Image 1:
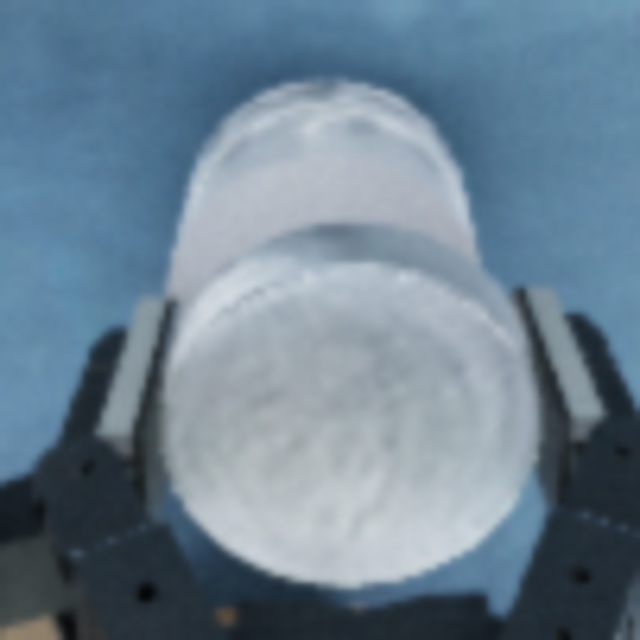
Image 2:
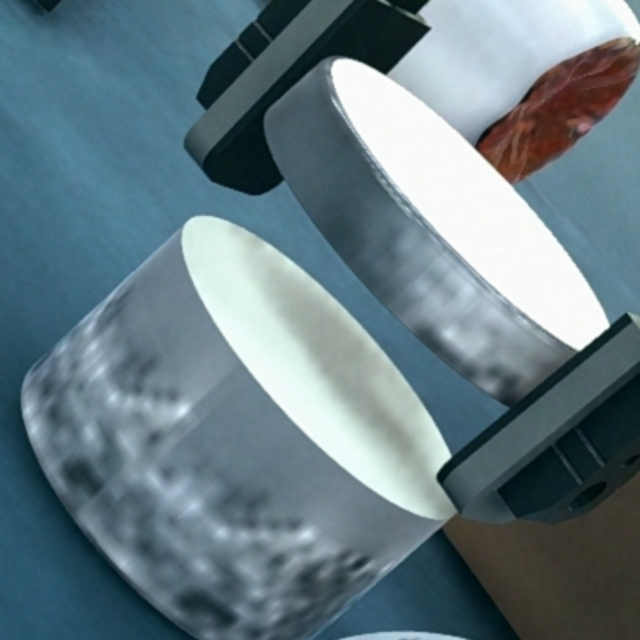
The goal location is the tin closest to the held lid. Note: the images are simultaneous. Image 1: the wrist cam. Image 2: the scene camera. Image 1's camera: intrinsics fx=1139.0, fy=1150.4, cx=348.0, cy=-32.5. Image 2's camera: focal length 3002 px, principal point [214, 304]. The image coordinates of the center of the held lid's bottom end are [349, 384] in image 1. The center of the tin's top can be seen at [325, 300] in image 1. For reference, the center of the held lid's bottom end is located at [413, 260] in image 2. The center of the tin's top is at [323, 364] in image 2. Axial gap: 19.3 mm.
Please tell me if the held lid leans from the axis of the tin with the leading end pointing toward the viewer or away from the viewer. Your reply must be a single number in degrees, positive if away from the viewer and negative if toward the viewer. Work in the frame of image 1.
0

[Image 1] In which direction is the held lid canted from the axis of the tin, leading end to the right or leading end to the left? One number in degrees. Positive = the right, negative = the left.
-1

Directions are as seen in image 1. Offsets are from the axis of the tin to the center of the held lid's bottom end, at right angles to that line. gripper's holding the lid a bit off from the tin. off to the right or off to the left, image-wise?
to the right

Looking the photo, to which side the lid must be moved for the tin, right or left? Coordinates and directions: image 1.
Left

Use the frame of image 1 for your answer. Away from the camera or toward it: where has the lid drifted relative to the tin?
Away from it

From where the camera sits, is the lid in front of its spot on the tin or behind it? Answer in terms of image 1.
behind

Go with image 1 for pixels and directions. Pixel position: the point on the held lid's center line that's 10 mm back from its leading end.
[351, 425]

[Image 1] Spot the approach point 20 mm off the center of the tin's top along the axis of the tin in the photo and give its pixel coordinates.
[324, 369]

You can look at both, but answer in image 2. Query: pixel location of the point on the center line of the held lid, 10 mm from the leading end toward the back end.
[462, 214]

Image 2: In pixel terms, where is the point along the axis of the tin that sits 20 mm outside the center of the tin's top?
[421, 275]

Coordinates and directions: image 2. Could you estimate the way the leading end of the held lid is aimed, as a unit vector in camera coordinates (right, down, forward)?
[-0.69, 0.66, 0.29]

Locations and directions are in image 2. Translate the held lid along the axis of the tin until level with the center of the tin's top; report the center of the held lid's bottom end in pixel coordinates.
[319, 345]

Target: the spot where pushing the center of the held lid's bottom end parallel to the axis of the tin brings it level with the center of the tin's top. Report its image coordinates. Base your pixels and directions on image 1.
[348, 317]

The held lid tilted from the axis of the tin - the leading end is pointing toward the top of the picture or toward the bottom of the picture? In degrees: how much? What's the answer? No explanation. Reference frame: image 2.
1° down
